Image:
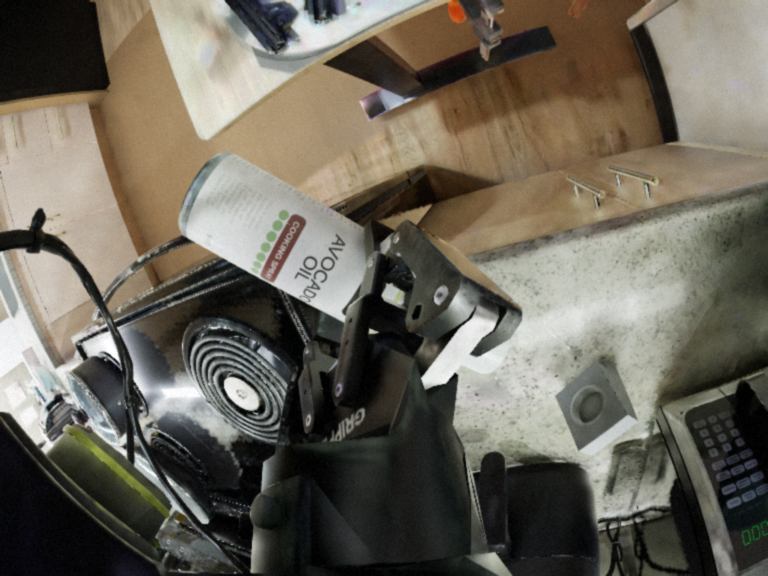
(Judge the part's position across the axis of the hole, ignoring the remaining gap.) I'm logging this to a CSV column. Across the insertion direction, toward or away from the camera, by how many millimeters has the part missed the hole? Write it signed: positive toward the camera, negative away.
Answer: 14.8
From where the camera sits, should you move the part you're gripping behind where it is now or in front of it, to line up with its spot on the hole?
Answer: Behind
